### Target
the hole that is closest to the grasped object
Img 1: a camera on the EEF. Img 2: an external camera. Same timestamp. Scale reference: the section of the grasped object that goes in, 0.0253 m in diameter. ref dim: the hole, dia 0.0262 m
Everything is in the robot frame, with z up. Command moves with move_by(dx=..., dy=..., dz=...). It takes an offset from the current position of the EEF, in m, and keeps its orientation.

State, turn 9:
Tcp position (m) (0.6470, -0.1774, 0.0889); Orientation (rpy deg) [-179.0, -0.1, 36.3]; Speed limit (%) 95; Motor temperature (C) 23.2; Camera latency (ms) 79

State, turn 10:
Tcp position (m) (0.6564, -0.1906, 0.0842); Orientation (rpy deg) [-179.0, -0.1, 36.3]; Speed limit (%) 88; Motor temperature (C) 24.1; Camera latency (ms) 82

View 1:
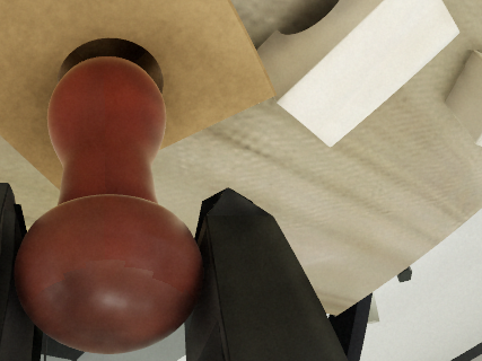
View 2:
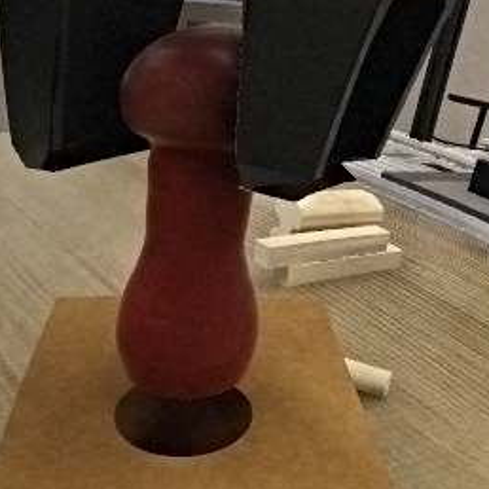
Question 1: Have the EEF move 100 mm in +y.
move_by(dx=0.0000, dy=0.1000, dz=0.0000)
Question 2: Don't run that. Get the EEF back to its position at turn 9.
move_by(dx=-0.0094, dy=0.0132, dz=0.0047)
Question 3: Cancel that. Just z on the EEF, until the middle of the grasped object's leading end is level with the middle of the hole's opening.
move_by(dx=0.0000, dy=0.0000, dz=-0.0091)
